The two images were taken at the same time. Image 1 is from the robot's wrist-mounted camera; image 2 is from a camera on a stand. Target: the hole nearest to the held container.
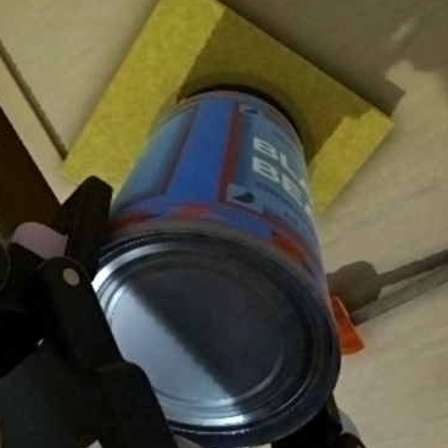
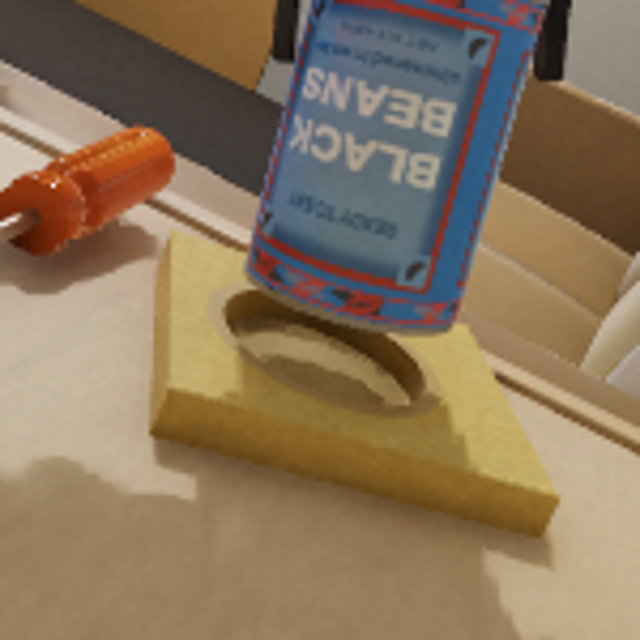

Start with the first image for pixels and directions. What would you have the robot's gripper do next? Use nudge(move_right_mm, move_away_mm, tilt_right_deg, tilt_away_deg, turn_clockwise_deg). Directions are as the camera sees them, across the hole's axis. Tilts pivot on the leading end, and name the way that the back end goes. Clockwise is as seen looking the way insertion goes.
nudge(0.3, 0.3, -5, -9, 0)
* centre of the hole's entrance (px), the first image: (228, 156)
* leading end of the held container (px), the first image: (224, 165)
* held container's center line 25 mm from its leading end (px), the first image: (219, 190)
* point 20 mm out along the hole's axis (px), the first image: (224, 166)
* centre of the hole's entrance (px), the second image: (326, 344)
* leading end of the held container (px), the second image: (349, 295)
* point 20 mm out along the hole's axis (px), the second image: (349, 293)
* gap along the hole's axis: 1.9 cm
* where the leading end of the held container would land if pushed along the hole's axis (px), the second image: (327, 345)
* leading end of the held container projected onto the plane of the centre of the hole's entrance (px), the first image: (228, 155)
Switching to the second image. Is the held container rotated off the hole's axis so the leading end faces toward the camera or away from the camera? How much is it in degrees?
5° toward
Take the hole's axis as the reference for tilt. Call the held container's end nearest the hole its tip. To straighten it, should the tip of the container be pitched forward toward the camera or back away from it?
The tip should be pitched back away from the camera.
